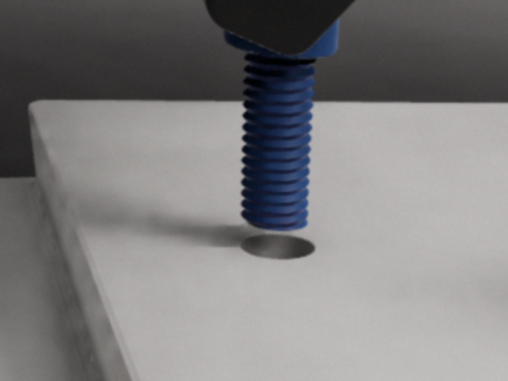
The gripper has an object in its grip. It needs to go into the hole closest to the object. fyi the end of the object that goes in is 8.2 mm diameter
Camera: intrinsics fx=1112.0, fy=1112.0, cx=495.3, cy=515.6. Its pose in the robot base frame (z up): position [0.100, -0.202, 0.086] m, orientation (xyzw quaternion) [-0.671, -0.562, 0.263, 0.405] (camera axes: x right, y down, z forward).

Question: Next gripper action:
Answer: It's lined up and straight, so guide it straight in.

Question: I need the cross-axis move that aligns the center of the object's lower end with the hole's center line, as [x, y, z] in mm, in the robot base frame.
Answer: [0.3, 0.4, 0.0]

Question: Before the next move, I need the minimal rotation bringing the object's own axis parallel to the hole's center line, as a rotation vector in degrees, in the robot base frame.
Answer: [2, 0, 0]

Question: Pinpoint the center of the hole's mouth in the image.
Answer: x=277, y=245

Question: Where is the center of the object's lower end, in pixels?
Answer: x=274, y=220

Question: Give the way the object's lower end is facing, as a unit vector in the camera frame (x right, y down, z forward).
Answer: [-0.13, 0.84, 0.52]

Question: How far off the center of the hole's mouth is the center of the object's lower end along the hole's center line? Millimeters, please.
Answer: 3.0 mm

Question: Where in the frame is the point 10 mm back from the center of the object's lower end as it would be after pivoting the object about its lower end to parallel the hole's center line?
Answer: x=274, y=138
